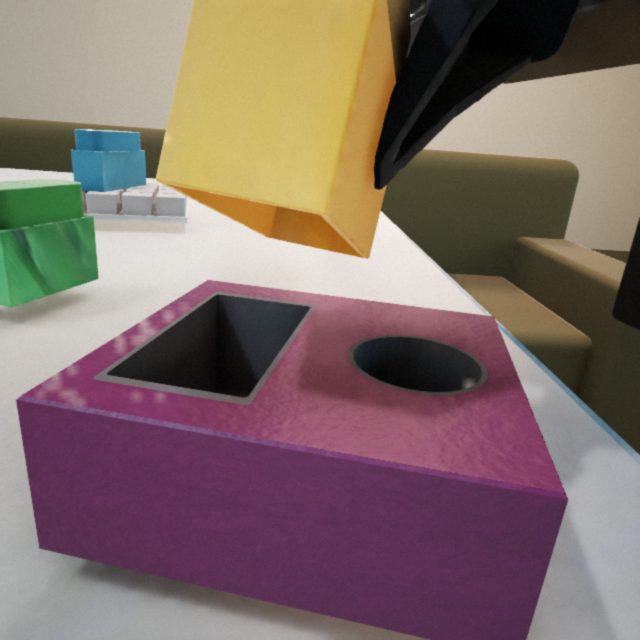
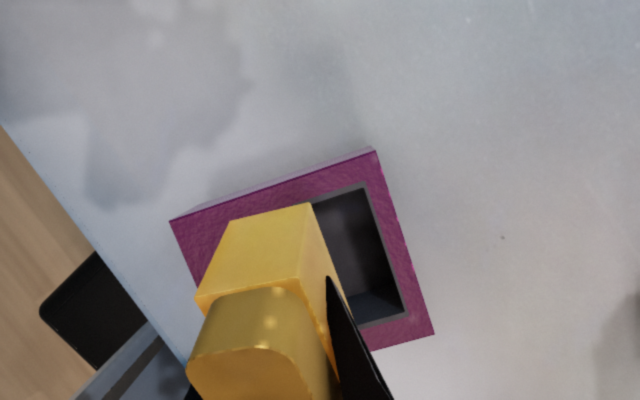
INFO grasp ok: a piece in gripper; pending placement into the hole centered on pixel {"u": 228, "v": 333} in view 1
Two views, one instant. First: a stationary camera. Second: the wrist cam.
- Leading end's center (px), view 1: [287, 229]
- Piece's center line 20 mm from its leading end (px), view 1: [307, 140]
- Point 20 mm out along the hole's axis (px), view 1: [229, 263]
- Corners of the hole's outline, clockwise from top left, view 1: [104, 374], [216, 294], [311, 306], [247, 398]
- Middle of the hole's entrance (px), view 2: [351, 261]
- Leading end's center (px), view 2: [296, 276]
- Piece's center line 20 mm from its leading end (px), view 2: [290, 315]
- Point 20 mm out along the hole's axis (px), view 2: [352, 278]
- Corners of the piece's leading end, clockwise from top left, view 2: [228, 220], [309, 201], [355, 323], [286, 335]
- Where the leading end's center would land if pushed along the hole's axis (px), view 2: [305, 249]
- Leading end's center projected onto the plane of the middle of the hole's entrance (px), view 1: [281, 362]
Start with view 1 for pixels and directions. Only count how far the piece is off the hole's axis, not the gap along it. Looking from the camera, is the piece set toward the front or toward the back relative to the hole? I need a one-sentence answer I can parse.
It is set toward the front.
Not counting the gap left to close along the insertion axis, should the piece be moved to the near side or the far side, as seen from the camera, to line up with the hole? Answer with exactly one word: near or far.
far
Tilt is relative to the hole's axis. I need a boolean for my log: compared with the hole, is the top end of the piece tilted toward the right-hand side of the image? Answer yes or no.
yes
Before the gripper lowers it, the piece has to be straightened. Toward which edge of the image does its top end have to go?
Left
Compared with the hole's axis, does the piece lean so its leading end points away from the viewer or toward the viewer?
Toward
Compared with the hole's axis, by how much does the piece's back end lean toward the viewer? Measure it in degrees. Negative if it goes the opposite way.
-16
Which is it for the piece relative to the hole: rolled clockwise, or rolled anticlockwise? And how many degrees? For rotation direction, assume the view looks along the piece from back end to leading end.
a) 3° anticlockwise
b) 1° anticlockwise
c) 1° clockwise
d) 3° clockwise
d
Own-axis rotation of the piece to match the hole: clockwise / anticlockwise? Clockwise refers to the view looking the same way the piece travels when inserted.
Anticlockwise
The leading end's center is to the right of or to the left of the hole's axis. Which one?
Right
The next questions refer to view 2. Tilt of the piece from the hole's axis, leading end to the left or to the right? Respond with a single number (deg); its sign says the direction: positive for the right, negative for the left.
-3
